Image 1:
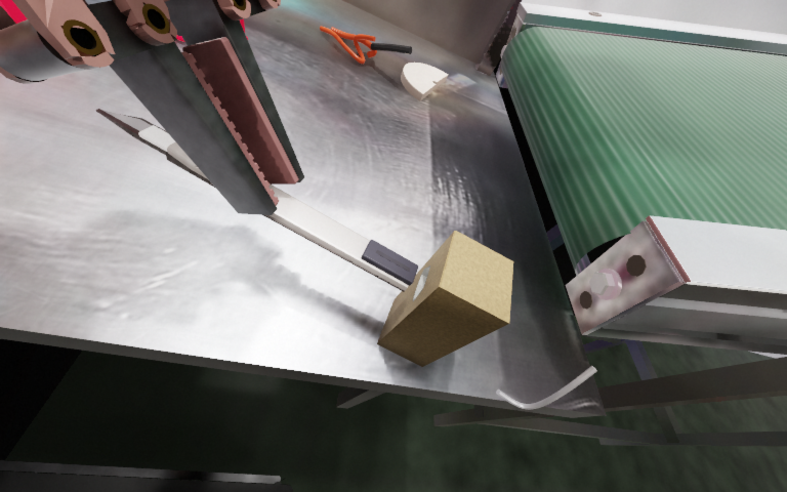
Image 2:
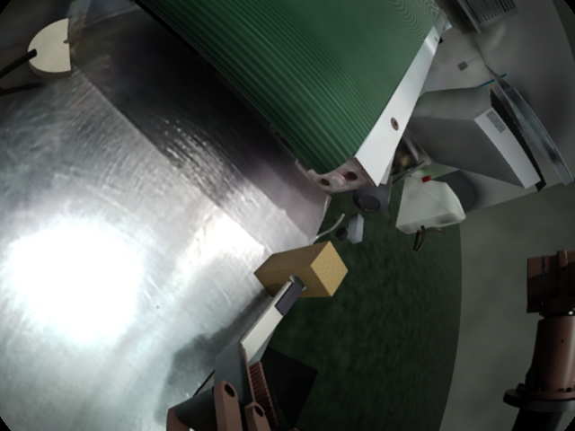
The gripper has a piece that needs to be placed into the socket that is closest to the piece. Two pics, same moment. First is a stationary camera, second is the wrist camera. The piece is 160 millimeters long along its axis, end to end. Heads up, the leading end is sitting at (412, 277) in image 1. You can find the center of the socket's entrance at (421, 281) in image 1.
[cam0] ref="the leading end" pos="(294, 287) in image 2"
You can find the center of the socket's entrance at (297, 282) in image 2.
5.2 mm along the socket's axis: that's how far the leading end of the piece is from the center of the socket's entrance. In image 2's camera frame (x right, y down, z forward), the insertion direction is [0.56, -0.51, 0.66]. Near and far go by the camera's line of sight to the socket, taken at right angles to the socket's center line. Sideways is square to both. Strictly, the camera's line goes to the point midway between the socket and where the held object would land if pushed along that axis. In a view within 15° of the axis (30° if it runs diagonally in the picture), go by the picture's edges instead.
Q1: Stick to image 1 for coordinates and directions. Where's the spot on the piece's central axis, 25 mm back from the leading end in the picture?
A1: (369, 253)
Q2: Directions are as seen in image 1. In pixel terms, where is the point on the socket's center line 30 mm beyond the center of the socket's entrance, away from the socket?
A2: (369, 254)
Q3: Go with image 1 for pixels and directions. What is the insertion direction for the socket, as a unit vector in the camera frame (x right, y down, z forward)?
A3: [0.88, 0.47, 0.07]
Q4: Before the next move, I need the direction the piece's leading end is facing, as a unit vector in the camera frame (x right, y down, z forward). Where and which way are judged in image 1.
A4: [0.86, 0.49, 0.12]
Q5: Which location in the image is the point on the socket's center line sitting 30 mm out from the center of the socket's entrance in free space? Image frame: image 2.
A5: (277, 307)
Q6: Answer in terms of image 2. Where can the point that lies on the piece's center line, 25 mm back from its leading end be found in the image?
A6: (278, 308)
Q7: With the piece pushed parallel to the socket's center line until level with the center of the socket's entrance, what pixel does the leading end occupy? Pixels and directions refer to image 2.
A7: (297, 283)
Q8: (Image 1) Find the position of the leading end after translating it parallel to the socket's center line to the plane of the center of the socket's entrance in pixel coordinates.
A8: (421, 282)
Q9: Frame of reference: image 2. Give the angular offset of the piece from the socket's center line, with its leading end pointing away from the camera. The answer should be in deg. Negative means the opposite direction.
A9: 3
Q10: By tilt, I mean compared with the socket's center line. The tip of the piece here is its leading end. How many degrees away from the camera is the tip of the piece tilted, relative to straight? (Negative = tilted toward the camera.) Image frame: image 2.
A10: 3°
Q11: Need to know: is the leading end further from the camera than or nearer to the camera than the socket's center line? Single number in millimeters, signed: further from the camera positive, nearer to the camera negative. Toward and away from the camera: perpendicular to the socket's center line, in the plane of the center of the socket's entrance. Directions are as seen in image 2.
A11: 0.3
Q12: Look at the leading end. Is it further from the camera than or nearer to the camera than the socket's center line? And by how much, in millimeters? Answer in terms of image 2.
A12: 0.3 mm further
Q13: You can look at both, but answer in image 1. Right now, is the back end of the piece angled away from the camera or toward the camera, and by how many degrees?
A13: Toward the camera, 3 degrees
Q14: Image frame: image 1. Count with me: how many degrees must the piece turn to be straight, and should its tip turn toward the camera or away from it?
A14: 3 degrees, toward the camera.
